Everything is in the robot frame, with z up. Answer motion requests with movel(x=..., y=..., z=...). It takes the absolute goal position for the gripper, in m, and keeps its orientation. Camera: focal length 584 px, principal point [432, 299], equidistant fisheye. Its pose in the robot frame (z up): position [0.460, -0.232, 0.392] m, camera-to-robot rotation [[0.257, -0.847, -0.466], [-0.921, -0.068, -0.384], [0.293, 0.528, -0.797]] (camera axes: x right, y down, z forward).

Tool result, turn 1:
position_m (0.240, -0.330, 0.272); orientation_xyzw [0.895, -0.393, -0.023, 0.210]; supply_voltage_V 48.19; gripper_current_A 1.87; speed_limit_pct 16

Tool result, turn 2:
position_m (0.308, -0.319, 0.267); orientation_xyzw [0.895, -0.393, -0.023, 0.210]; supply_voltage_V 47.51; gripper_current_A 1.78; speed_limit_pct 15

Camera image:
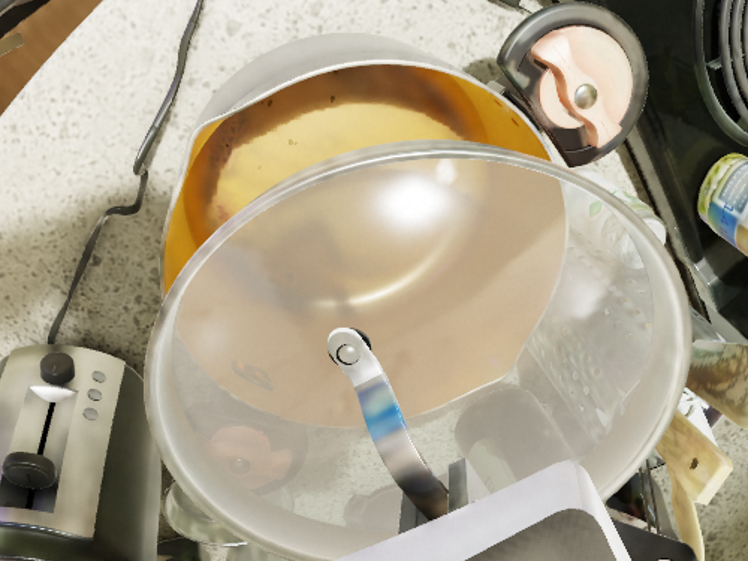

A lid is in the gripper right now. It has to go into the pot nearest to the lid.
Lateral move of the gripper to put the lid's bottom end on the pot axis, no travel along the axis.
movel(x=0.319, y=-0.314, z=0.267)

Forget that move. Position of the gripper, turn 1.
(0.240, -0.330, 0.272)

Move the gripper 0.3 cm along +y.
movel(x=0.308, y=-0.316, z=0.267)
